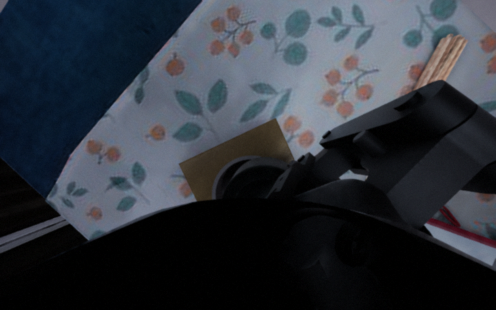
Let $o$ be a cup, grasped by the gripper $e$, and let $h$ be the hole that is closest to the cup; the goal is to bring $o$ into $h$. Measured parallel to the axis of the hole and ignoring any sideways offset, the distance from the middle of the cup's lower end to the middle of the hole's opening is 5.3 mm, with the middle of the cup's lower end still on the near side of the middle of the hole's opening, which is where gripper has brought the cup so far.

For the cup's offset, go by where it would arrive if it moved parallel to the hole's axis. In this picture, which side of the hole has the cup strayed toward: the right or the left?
It has strayed toward the right.
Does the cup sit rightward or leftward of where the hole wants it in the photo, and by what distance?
Rightward, 15 mm
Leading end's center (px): [265, 194]
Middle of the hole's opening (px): [251, 195]
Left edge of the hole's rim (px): [215, 196]
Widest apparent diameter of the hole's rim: 74 px
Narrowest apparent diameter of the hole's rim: 71 px
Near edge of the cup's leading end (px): [264, 156]
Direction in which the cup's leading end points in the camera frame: [0.14, 0.01, 0.99]
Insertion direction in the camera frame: [0.06, -0.07, 1.00]
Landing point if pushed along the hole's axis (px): [265, 192]
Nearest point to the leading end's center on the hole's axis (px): [251, 197]
